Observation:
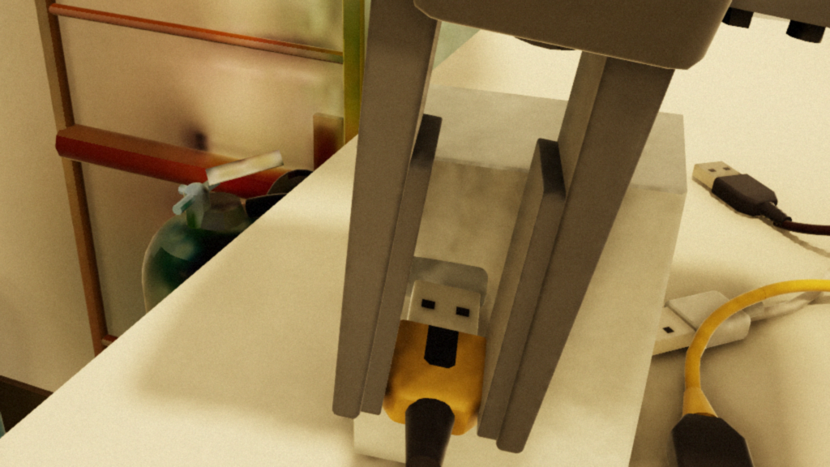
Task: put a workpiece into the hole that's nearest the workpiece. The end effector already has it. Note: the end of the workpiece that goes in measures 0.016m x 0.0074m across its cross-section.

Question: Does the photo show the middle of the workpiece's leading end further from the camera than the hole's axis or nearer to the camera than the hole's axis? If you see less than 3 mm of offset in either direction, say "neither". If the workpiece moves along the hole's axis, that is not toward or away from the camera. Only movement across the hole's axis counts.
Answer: neither

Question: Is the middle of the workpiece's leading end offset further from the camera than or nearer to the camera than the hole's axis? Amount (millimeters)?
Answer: further, 0.2 mm

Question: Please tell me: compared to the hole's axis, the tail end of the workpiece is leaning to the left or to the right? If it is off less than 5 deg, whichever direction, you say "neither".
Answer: right

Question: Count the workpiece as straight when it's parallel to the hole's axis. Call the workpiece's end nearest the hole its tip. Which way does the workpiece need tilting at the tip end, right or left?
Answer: Right

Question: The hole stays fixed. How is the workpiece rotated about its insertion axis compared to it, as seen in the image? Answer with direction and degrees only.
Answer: clockwise 9.7 degrees
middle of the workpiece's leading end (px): [445, 294]

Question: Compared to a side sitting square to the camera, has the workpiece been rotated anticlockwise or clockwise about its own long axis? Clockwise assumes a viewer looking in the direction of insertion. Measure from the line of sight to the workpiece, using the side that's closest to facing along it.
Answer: clockwise

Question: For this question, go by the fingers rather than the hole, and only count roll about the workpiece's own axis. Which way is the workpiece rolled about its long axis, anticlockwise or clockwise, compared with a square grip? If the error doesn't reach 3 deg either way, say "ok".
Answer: ok

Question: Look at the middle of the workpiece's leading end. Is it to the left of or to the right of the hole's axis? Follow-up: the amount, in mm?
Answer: right, 2.0 mm

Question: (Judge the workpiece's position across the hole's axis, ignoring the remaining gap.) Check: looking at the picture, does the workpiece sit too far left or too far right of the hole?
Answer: Too far right
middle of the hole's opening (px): [439, 281]
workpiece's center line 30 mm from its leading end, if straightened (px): [404, 400]
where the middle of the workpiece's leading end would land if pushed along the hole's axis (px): [449, 286]
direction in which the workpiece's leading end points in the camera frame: [0.11, -0.58, 0.81]
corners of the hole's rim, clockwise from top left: [393, 252], [488, 268], [484, 309], [392, 294]
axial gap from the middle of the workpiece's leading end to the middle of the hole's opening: 2.9 mm
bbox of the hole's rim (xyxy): [392, 252, 488, 309]

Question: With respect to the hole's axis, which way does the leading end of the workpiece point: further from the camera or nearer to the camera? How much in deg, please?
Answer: nearer, 4.2 deg

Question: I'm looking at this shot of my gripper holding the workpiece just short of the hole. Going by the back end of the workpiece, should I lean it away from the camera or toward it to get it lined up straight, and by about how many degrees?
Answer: Toward the camera, 4.2°
